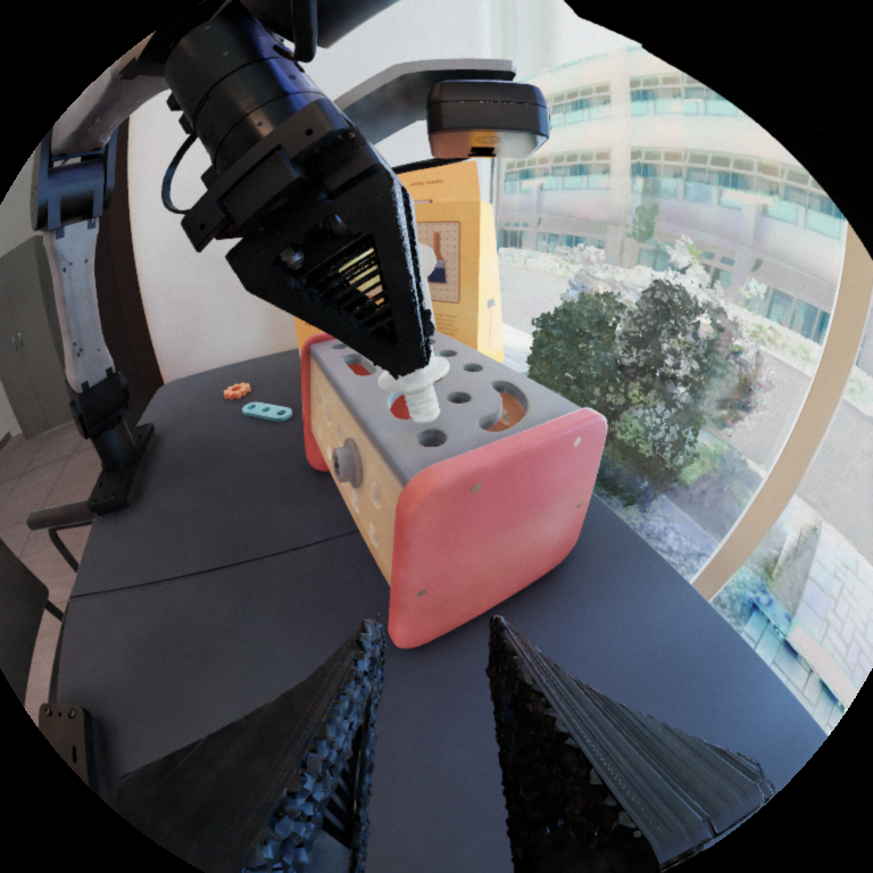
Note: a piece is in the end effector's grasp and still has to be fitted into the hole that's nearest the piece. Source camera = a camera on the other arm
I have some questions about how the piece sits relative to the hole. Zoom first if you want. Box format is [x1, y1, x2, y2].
[380, 350, 500, 470]
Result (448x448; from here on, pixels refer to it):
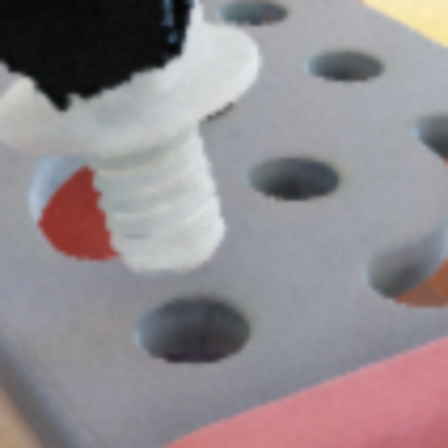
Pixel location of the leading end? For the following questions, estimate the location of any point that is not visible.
x=175, y=253
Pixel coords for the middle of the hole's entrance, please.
x=193, y=329
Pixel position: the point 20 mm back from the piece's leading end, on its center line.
x=136, y=117
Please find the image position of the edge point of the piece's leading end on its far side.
x=176, y=229
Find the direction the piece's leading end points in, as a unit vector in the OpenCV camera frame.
[0.23, 0.83, 0.51]
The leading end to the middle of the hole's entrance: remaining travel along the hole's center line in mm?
10.4 mm
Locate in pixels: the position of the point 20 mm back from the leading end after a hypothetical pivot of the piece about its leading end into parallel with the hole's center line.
x=174, y=115
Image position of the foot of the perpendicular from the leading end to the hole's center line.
x=193, y=262
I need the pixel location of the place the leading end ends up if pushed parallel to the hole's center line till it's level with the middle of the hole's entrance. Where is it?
x=175, y=319
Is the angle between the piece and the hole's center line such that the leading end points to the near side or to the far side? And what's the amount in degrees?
near side, 2°
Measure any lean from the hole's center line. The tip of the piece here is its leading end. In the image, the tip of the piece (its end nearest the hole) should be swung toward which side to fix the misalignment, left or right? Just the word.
left
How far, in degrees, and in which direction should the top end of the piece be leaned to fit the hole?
14° to the right
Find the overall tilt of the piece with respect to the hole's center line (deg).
14°
